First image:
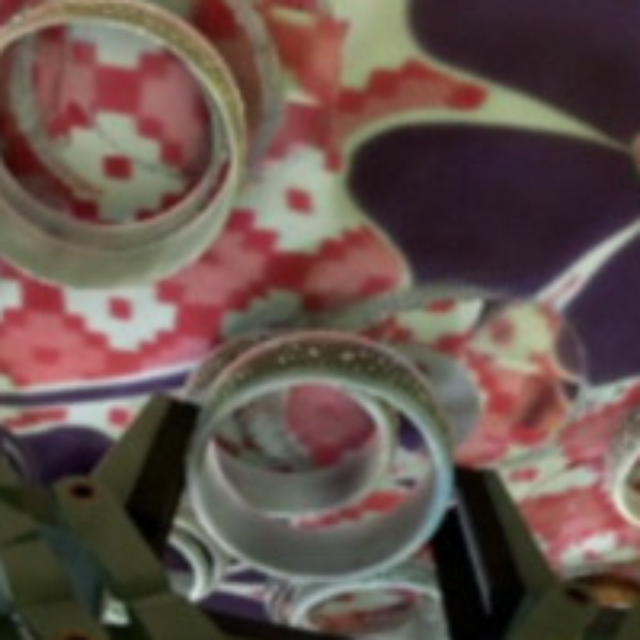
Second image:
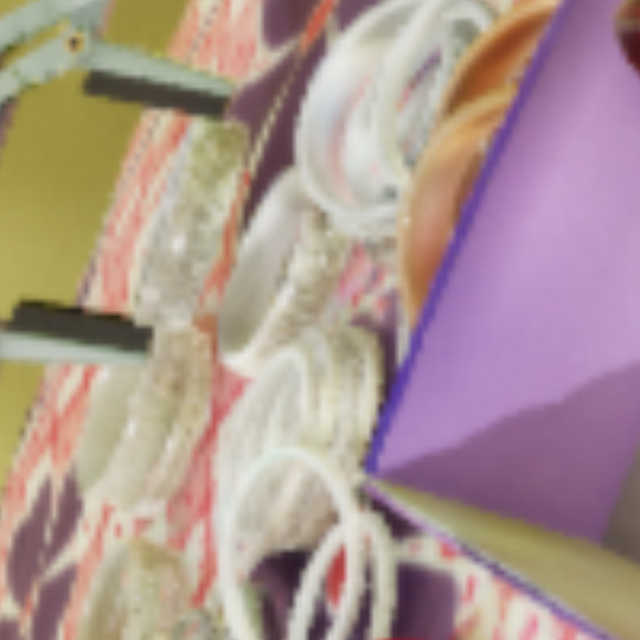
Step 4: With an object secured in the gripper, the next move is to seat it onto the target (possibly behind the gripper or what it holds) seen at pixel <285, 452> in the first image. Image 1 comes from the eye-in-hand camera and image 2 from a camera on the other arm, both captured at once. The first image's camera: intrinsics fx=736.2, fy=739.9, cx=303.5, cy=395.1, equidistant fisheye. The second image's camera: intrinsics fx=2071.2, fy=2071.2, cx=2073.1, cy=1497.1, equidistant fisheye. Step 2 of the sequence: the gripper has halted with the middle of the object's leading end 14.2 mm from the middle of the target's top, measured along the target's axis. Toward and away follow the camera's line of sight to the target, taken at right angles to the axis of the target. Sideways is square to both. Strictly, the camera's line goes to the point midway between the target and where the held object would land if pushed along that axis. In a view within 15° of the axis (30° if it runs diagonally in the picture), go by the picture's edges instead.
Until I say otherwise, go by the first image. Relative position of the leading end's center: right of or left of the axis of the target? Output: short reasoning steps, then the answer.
Leading end at (321, 443), target at (285, 452)
Gap along the axis ≈ 14.2 mm
Pushed straight on, it lands at (321, 405)
Its miss has a component of 34.2 px right
Scale that way ≈ 3.55 px/mm
Offset = 34.2 / 3.55 = 9.6 mm
=> right
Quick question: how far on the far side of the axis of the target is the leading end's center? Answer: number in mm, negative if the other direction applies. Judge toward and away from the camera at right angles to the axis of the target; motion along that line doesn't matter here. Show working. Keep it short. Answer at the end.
The first image: leading end at (321, 443), target at (285, 452)
The second image: leading end at (214, 227), target at (261, 264)
Let g be the gap along the axis, d the offset away from the first image's camera, and s the offset to the right in the first image
s ≈ 9.6 mm
In the first image it looks -2.8 mm out along the axis: 0.73 g + 0.68 d - 0.02 s = -2.8
In the second image it looks 19.9 mm out along the axis: 0.95 g - 0.32 d + 0.04 s = 19.9
Solving: g = 14.1 mm, d = -19.0 mm
=> -19.0
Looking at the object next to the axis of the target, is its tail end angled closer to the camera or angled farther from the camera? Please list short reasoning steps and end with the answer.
Leading end at (321, 443)
10 mm back along its center line: (319, 466)
If it were straight, that would be at (320, 472)
The difference has a component of 5.5 px closer to the camera
At about 2.69 px/mm, that's 5.5 / 2.69 = 2.0 mm
Its tail end leans asin(2.0 / 10) = 12° that way, so its leading end points farther from the camera
=> closer
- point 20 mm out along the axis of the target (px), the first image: (282, 505)
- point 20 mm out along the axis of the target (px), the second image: (207, 250)
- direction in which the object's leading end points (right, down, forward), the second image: [0.48, -0.09, 0.87]
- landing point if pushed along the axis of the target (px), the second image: (251, 237)
